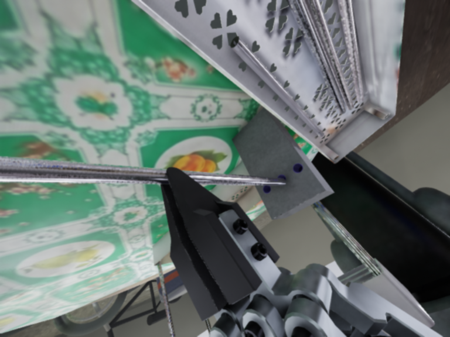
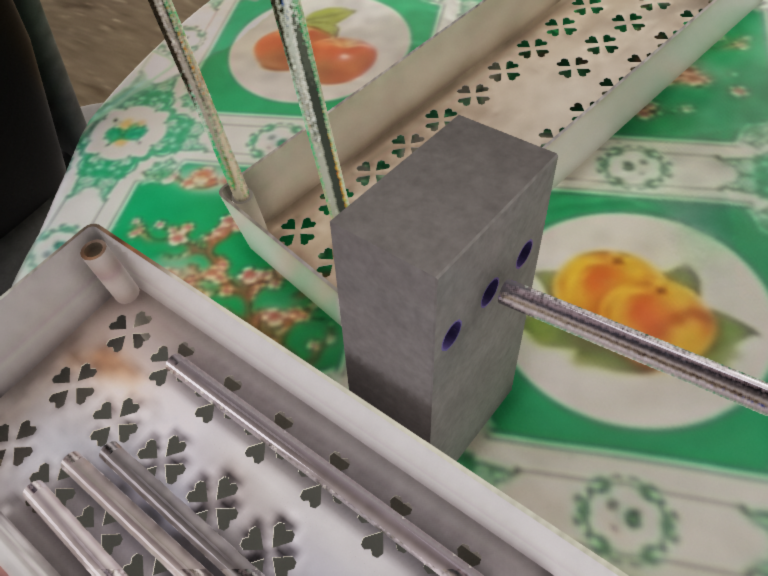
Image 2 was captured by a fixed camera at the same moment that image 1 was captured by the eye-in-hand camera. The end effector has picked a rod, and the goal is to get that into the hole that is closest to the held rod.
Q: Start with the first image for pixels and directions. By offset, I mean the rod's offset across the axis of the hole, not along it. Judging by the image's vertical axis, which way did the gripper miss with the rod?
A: Down

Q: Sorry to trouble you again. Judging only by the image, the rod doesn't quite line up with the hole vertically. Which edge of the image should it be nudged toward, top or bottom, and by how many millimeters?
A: Top, 3 mm

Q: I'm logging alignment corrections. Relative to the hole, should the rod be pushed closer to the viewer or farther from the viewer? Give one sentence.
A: It should be pushed farther from the viewer.

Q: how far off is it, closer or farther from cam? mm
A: closer, 4 mm

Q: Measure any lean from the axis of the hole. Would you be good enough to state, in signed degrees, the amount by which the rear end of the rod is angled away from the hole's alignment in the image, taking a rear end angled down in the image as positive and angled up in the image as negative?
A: +5°
